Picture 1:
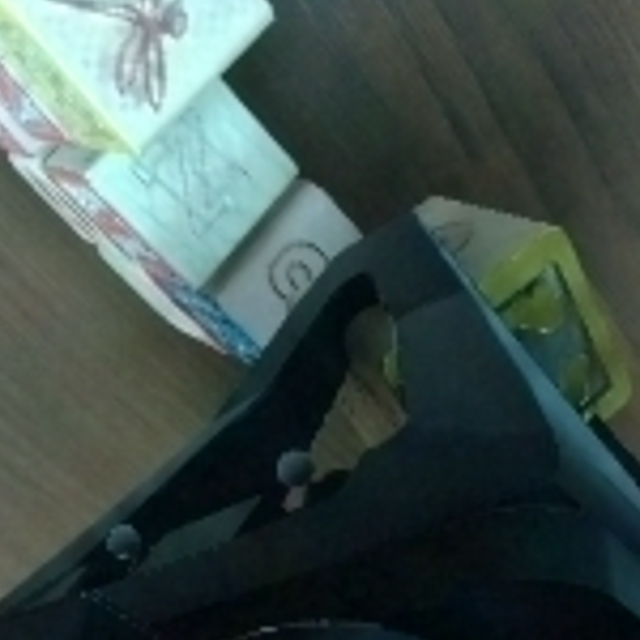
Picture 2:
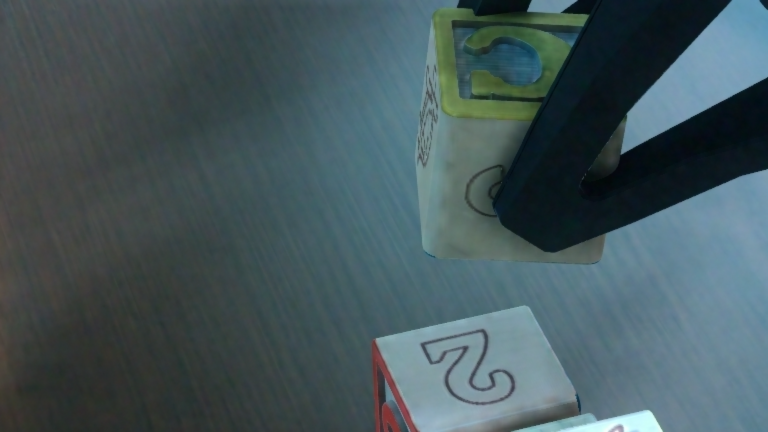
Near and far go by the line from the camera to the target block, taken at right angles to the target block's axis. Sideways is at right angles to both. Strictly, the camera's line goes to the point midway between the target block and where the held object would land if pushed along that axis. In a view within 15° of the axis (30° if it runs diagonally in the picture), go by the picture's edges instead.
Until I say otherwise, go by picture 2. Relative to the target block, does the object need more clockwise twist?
No.
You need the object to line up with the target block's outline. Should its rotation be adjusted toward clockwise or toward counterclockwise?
It should be adjusted toward counterclockwise.
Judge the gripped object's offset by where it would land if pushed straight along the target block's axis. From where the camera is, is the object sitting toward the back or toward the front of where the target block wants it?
front
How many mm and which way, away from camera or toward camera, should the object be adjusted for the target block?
6 mm away from the camera.
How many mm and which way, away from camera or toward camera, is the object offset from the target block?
6 mm toward the camera.
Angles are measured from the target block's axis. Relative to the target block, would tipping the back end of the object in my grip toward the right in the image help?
No
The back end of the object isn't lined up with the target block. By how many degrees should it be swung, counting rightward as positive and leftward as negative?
-7°
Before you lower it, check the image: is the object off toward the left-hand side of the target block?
No
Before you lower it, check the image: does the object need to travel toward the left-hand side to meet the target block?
Yes
